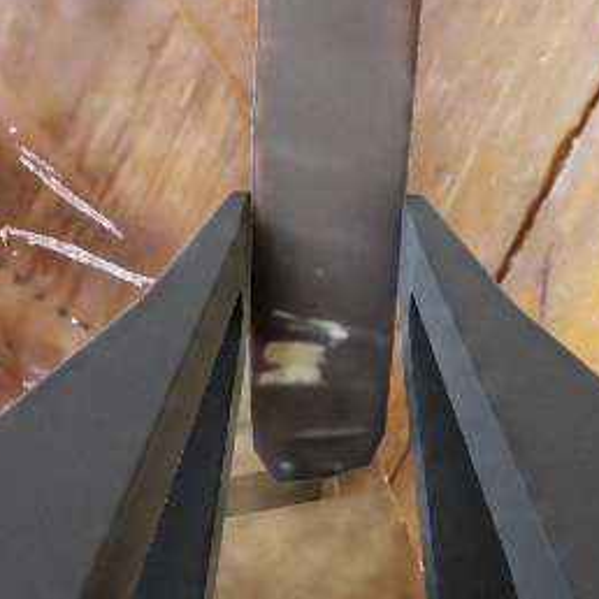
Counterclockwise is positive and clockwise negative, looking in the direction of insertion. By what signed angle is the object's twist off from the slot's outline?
-5°

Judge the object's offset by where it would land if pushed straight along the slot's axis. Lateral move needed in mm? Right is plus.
-10.0 mm

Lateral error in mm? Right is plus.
10.0 mm

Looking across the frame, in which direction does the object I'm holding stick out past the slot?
To the right.

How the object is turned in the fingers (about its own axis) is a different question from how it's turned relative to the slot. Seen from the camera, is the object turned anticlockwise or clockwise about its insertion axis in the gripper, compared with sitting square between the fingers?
Anticlockwise

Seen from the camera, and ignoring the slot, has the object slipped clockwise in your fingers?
No

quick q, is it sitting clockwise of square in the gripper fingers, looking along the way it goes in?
no
